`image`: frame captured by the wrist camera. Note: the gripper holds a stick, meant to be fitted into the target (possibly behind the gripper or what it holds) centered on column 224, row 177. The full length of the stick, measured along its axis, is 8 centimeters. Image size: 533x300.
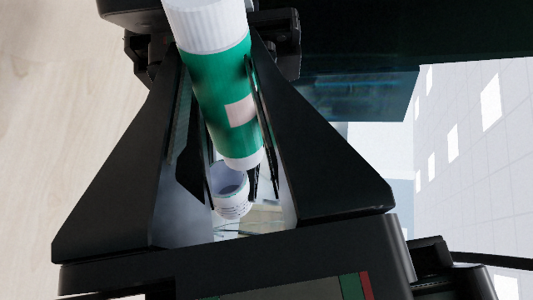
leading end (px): (243, 153)
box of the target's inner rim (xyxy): [204, 160, 244, 194]
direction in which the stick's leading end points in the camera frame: [0.10, 0.61, 0.79]
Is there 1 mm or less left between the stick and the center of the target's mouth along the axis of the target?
no
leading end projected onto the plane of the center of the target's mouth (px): (248, 175)
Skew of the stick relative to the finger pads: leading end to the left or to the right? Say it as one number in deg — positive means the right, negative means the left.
1
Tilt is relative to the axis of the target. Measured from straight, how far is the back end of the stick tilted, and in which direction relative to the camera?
2°, away from the camera
